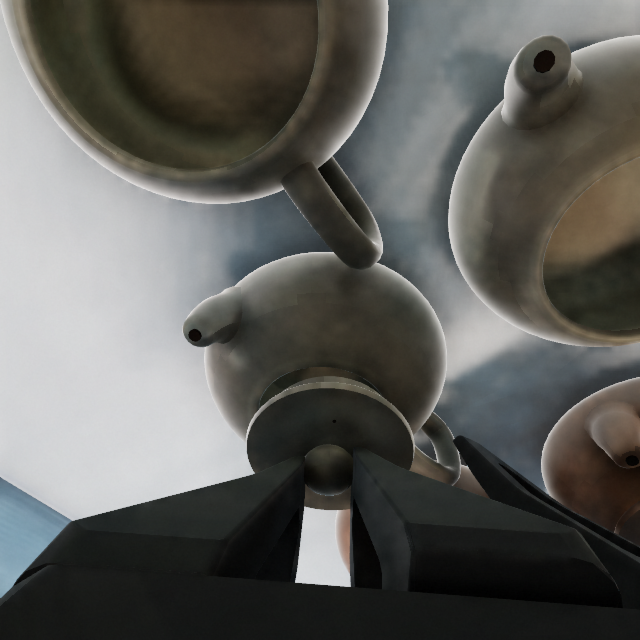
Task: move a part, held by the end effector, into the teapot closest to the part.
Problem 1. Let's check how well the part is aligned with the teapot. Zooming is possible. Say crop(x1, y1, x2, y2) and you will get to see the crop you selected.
crop(150, 240, 430, 520)
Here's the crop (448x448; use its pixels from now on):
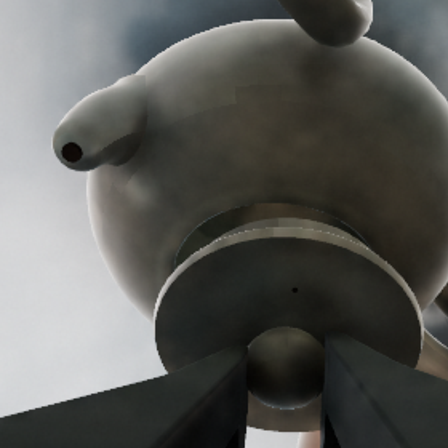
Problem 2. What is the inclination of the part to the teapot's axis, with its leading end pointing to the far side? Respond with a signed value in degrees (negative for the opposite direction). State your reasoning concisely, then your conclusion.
If it were straight, the part would be seen about 47° from end-on
It's seen about 42° from end-on
Its back end leans 47 - 42 = 5° to the near side, so its leading end points to the far side
So: 5
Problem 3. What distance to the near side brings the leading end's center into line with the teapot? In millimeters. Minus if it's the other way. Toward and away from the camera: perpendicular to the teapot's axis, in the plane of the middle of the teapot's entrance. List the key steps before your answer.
Leading end at (288, 298), teapot at (275, 285)
Gap along the axis ≈ 8.3 mm
Pushed straight in, it lands at (290, 265)
Its miss has a component of 21.0 px to the near side
Scale that way ≈ 3.79 px/mm
Offset = 21.0 / 3.79 = 5.5 mm
So: -5.5
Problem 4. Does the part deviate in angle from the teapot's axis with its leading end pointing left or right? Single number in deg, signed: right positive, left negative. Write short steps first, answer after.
Leading end at (288, 298)
20 mm back along its center line: (284, 389)
If it were straight, that would be at (285, 396)
The difference has a component of 1.0 px left
At about 6.51 px/mm, that's 1.0 / 6.51 = 0.2 mm
Its back end leans asin(0.2 / 20) = 1° that way, so its leading end points right
So: 1
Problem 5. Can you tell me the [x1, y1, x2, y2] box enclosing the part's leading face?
[186, 215, 392, 371]
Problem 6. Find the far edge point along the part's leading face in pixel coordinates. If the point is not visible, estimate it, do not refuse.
(284, 371)
